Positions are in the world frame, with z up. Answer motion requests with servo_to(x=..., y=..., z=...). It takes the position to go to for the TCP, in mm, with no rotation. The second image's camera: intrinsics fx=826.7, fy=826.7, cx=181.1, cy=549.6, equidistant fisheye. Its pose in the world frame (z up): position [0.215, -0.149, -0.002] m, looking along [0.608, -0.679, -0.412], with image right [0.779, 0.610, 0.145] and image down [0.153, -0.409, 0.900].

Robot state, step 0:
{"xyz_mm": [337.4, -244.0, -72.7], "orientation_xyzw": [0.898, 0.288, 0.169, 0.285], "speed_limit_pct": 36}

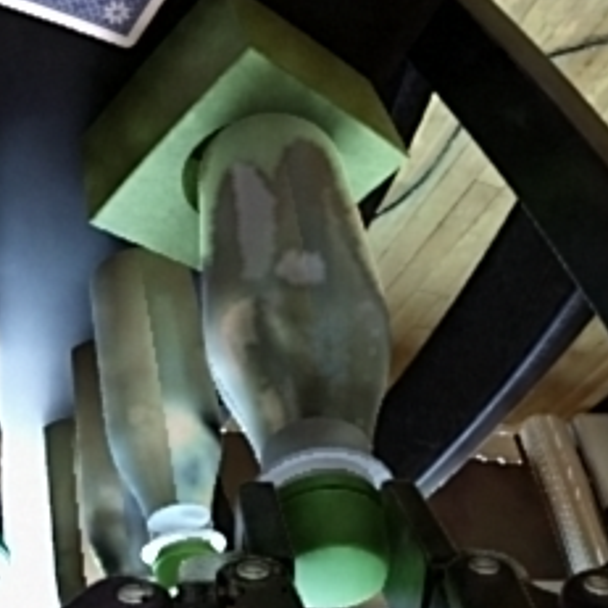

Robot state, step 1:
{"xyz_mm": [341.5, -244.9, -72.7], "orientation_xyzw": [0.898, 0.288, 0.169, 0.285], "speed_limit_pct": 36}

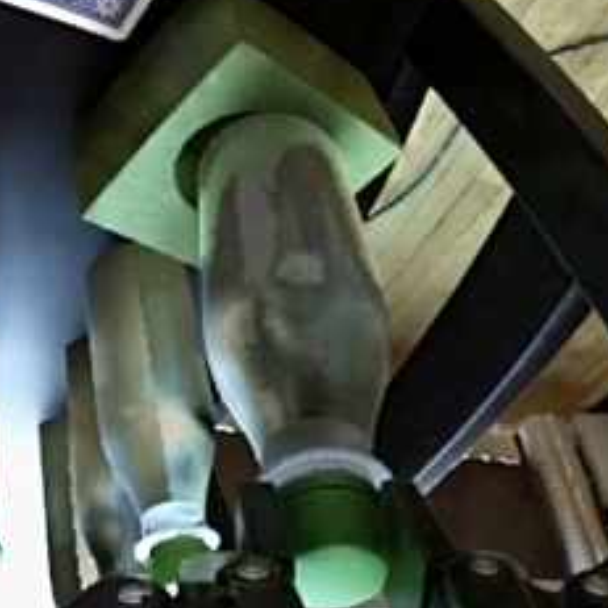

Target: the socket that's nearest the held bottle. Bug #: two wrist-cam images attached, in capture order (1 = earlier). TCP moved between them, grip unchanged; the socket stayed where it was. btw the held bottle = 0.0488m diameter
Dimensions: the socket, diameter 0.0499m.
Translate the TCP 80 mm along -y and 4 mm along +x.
servo_to(x=345.5, y=-324.9, z=-72.7)

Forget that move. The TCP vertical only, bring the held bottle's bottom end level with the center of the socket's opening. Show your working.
Now at [341.5, -244.9, -72.7]
Move by [0.0, 0.0, -7.4]
x: 341.5 + 0.0 = 341.5
y: -244.9 + 0.0 = -244.9
z: -72.7 - 7.4 = -80.1
Final answer: servo_to(x=341.5, y=-244.9, z=-80.1)
